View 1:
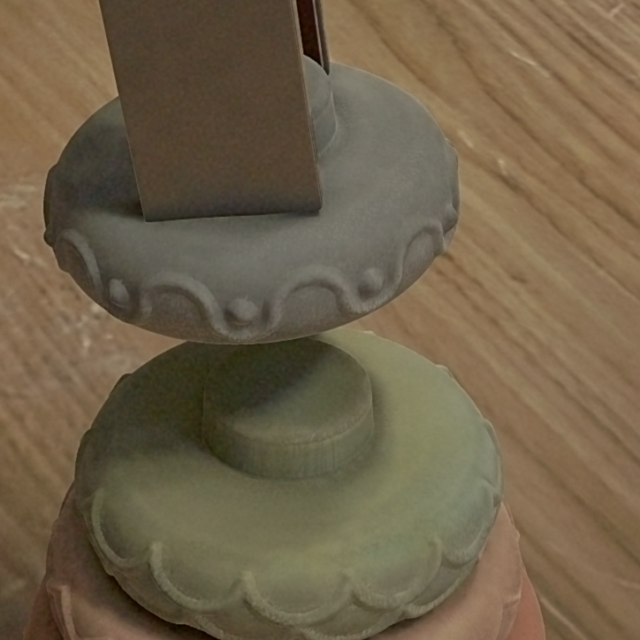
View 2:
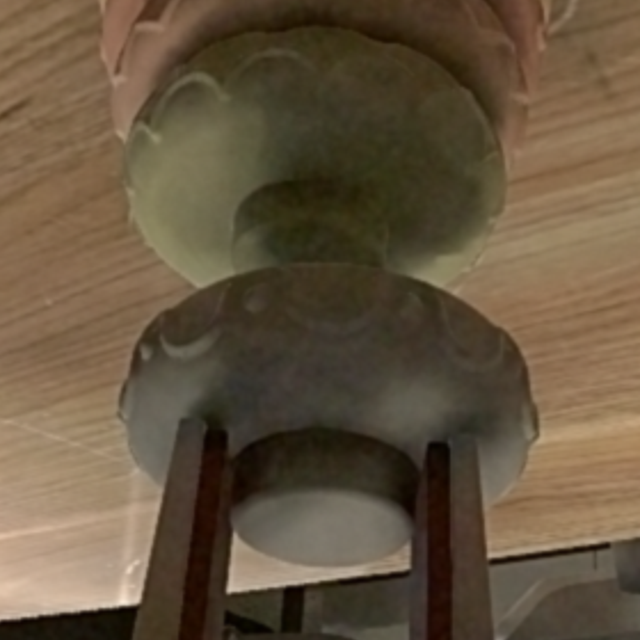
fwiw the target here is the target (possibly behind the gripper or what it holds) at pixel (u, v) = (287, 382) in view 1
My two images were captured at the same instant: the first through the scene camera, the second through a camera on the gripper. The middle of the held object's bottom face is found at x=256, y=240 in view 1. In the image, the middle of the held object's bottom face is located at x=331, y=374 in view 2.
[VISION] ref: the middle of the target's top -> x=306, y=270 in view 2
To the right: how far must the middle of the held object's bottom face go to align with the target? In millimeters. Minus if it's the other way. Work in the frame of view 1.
+4

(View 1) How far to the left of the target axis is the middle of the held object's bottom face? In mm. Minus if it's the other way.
+4

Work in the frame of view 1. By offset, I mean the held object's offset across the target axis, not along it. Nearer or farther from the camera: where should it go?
nearer
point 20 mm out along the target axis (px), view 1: x=286, y=275
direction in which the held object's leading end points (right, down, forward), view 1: [0.10, 0.82, 0.56]
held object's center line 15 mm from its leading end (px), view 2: x=325, y=459
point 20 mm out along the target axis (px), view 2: x=297, y=373
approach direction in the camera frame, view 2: [0.05, -0.91, 0.42]
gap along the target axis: 23 mm
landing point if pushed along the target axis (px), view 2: x=338, y=255
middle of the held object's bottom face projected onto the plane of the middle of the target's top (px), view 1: x=258, y=361

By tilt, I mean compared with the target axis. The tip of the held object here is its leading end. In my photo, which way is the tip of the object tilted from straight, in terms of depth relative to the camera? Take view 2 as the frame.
Away from the camera

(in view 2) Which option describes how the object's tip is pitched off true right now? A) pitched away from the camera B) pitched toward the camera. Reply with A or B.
A
